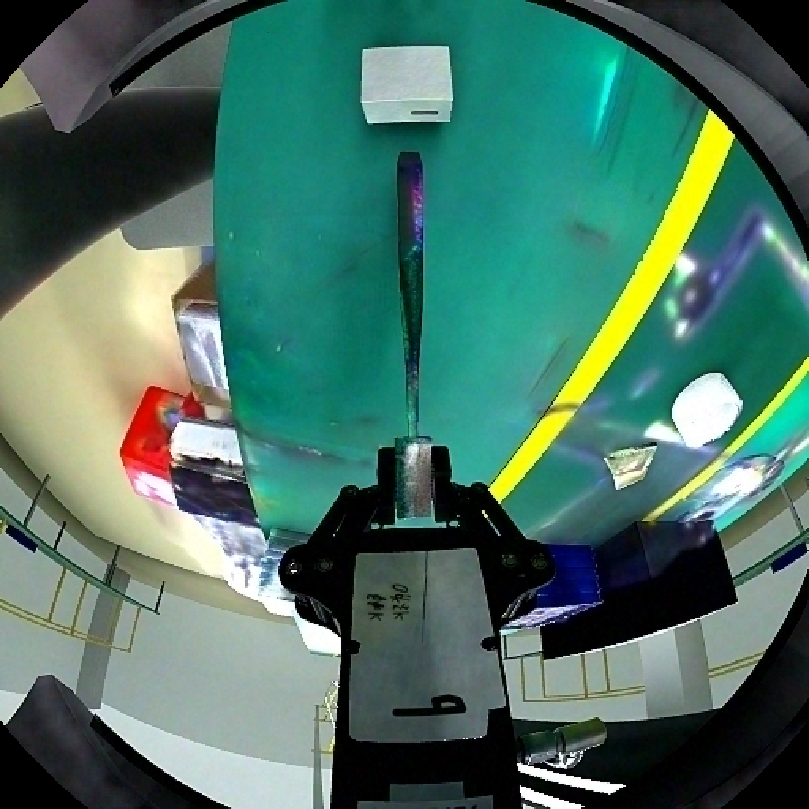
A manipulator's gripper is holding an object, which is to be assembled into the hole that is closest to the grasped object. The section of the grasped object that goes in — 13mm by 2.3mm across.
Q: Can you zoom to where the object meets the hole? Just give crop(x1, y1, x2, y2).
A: crop(270, 0, 480, 210)
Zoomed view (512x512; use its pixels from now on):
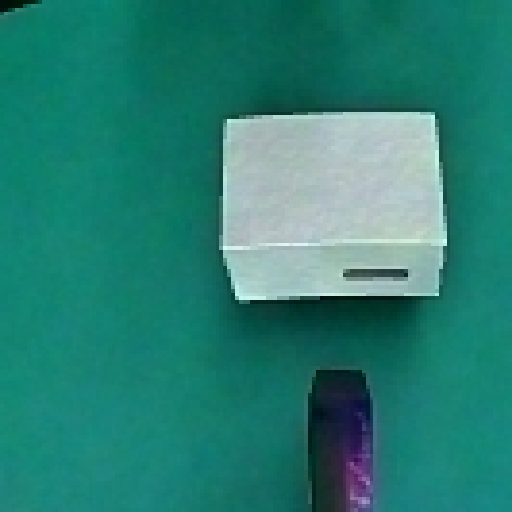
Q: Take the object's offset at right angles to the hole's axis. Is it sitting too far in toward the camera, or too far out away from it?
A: Too far in toward the camera
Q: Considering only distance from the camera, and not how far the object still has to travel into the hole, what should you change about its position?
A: Move it farther from the camera
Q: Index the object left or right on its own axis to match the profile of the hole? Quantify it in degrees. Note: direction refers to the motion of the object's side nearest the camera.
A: Can't tell exactly from this view: probably between 14° left and 15° right. A closer look or another angle would help.
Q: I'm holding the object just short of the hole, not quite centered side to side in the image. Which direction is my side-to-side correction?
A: Rightward.
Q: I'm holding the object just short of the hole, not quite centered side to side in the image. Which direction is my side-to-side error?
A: Leftward.
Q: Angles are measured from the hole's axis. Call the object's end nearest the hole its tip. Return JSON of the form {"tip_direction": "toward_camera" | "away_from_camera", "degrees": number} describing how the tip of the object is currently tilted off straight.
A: {"tip_direction": "away_from_camera", "degrees": 8}
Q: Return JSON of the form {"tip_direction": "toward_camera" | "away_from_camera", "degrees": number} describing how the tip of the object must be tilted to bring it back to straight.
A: {"tip_direction": "toward_camera", "degrees": 8}
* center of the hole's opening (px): x=376, y=274
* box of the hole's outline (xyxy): [343, 269, 409, 279]
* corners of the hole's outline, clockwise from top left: x=343, y=270, x=409, y=269, x=408, y=279, x=343, y=279
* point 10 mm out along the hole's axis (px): x=377, y=307
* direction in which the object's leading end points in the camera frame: [-0.01, -0.99, -0.12]
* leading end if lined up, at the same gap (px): x=381, y=398
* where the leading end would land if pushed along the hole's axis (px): x=335, y=242
